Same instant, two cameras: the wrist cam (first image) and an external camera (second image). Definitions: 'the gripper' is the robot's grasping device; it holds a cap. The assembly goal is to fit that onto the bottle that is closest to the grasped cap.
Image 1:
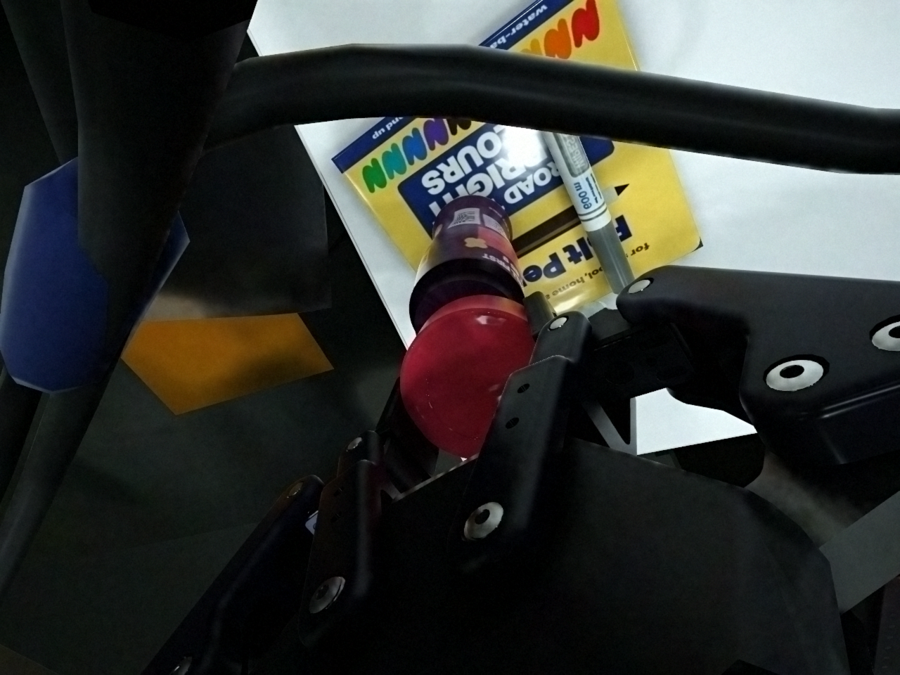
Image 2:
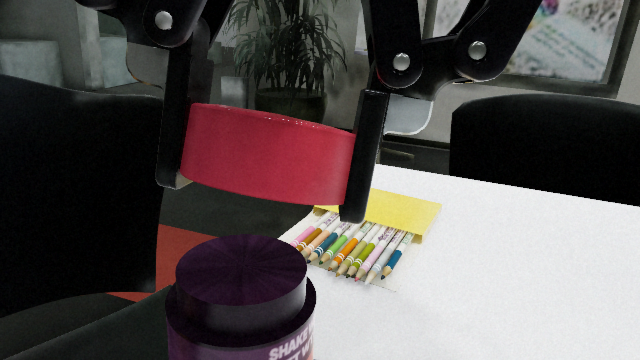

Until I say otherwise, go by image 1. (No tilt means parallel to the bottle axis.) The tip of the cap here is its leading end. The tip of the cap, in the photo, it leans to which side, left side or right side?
right
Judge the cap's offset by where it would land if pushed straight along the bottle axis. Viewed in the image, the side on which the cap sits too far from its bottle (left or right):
Right
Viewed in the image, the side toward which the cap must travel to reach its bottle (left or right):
Left
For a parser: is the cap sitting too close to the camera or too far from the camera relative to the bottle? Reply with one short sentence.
It is too close to the camera.
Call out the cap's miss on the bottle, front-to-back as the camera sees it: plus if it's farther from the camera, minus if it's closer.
-3.0 mm
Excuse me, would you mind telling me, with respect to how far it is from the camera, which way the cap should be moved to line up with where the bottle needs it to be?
Farther from the camera
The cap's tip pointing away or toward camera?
away
